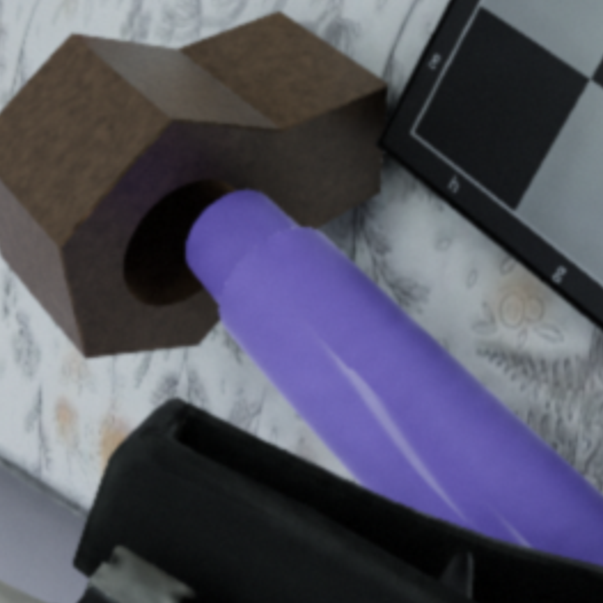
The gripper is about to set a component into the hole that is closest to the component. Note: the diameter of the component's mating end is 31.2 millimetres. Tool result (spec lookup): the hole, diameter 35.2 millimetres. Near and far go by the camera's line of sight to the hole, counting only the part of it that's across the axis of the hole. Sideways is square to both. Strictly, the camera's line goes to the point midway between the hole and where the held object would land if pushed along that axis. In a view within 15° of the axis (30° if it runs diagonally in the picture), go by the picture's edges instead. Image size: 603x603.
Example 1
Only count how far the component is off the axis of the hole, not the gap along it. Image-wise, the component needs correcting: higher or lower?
Lower
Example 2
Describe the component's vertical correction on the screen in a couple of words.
Move it down
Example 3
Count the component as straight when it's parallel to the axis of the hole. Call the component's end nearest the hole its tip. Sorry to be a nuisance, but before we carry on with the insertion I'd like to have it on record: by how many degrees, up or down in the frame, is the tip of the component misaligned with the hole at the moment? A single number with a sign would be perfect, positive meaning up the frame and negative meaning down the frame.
+4°
